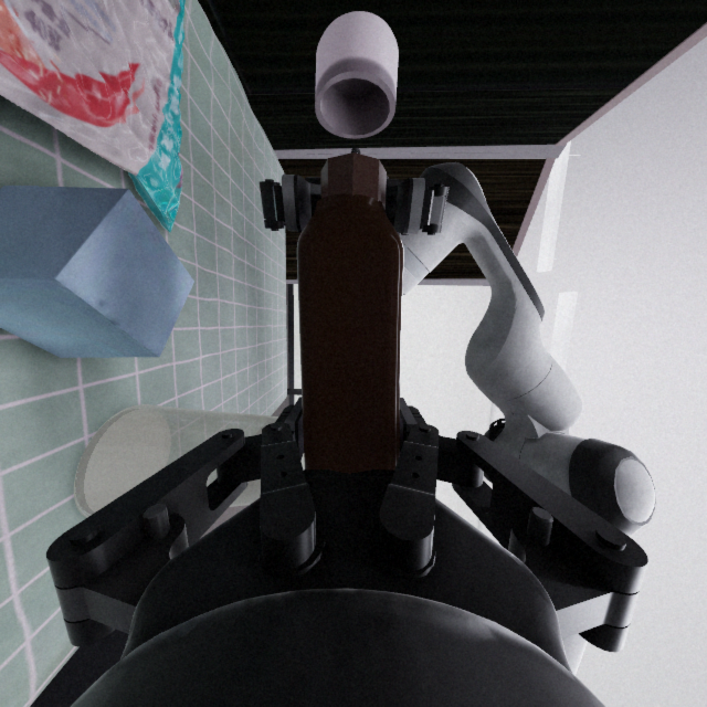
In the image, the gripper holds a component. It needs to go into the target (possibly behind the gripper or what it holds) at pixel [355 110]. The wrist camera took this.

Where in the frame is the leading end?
(353,171)
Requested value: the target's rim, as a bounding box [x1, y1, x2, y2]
[320, 78, 389, 134]
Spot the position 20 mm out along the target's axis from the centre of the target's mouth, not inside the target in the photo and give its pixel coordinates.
(354,157)
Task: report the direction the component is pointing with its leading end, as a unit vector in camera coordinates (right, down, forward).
[0.01, -0.98, -0.19]
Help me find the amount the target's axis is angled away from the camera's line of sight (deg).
54°
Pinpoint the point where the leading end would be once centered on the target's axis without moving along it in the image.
(353,175)
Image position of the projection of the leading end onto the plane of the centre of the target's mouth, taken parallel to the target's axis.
(355,104)
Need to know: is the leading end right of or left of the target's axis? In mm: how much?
left, 0.1 mm
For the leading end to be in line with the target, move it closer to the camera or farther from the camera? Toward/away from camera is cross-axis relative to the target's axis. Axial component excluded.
farther
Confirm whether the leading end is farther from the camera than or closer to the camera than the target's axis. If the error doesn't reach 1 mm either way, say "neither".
closer
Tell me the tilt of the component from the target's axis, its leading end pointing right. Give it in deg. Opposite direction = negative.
-1
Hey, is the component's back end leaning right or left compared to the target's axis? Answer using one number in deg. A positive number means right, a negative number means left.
1
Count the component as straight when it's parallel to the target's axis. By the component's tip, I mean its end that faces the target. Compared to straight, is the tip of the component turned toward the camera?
Yes
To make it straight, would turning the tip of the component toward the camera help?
No
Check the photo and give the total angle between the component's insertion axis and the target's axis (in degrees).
3°
